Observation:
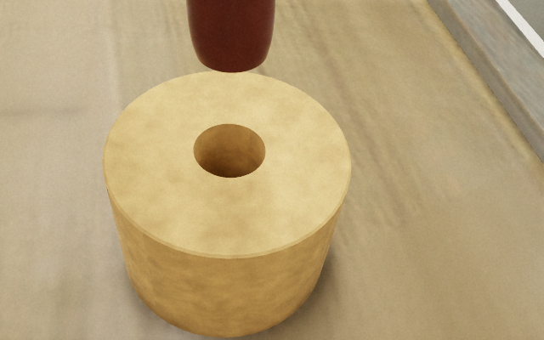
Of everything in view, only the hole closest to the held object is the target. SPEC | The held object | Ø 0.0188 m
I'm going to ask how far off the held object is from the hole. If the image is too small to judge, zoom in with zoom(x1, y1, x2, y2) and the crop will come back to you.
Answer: zoom(70, 0, 400, 330)
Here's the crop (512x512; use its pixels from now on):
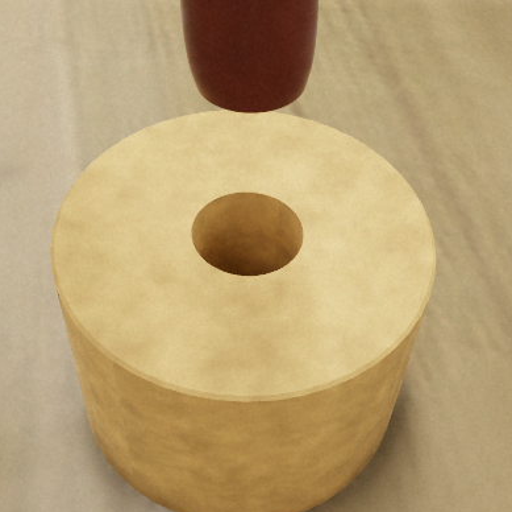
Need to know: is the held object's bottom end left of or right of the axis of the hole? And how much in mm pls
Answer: 0 mm
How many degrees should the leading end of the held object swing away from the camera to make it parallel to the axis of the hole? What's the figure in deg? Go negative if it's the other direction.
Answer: 5
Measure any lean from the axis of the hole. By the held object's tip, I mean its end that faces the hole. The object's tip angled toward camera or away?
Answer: toward
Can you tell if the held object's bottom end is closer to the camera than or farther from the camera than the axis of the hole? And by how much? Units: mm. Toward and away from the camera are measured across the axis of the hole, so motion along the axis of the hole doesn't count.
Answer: 2 mm closer
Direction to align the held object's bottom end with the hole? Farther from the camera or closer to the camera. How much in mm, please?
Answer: 2 mm farther
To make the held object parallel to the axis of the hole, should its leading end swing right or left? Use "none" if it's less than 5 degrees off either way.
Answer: none
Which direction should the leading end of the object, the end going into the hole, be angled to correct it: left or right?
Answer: left
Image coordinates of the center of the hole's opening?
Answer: x=247, y=232
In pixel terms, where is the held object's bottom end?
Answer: x=251, y=83
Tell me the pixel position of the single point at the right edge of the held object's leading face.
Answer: x=307, y=84
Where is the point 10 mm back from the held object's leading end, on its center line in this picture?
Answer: x=250, y=21
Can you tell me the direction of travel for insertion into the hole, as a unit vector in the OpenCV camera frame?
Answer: [-0.09, 0.64, 0.77]
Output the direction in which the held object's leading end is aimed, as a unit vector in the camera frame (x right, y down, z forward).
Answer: [-0.04, 0.70, 0.72]
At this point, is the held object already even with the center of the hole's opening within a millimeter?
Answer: No
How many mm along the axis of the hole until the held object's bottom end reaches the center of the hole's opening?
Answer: 35 mm
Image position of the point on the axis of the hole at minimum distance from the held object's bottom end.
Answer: x=254, y=76
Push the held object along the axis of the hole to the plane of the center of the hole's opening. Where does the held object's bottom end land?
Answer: x=245, y=239
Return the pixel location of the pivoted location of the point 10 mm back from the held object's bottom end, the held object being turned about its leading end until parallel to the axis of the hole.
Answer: x=253, y=25
